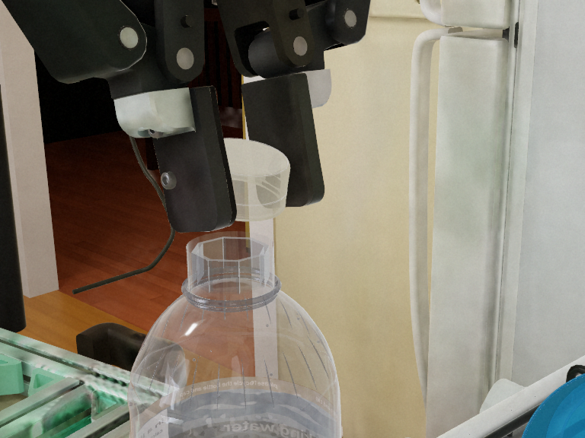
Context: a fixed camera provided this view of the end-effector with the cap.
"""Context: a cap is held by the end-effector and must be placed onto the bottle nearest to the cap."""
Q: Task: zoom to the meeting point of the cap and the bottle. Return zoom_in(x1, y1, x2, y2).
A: zoom_in(130, 130, 330, 330)
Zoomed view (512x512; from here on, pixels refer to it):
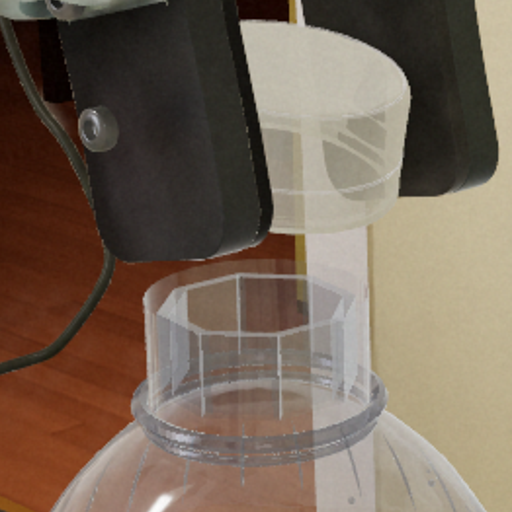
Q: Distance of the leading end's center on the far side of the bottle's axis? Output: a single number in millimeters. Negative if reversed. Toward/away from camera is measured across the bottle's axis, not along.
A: 5.0
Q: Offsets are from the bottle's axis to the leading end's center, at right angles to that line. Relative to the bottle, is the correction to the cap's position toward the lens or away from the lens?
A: Toward the lens
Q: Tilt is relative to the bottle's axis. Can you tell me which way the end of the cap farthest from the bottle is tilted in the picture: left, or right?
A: Right
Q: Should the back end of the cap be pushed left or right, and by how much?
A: Left, 9°
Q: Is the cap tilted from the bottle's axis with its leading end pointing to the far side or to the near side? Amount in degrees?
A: 10° to the far side
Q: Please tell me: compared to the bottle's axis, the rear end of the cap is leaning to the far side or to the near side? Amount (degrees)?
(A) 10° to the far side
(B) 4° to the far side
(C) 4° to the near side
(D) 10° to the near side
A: D
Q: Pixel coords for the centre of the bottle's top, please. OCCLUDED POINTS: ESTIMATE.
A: [256, 304]
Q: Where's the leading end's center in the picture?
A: [274, 175]
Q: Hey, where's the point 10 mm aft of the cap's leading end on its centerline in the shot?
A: [286, 94]
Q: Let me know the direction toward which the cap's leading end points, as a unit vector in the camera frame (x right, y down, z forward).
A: [-0.16, 0.88, 0.44]
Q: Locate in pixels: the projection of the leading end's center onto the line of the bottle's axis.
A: [252, 189]
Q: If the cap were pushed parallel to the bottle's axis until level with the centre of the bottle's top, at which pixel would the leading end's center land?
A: [277, 288]
